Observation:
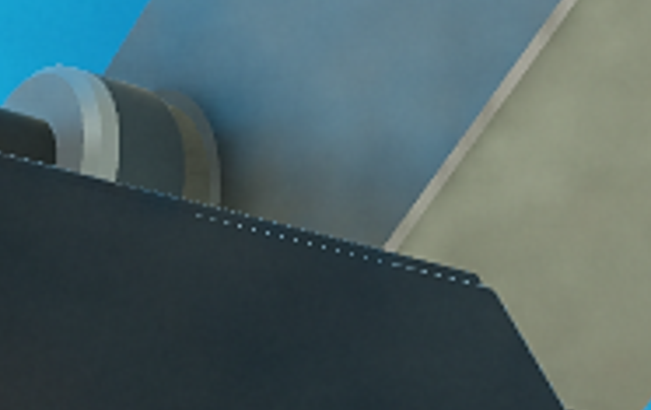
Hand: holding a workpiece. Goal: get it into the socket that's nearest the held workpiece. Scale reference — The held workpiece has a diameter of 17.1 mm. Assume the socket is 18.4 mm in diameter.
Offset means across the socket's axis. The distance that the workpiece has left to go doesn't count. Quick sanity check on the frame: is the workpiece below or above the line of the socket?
Above
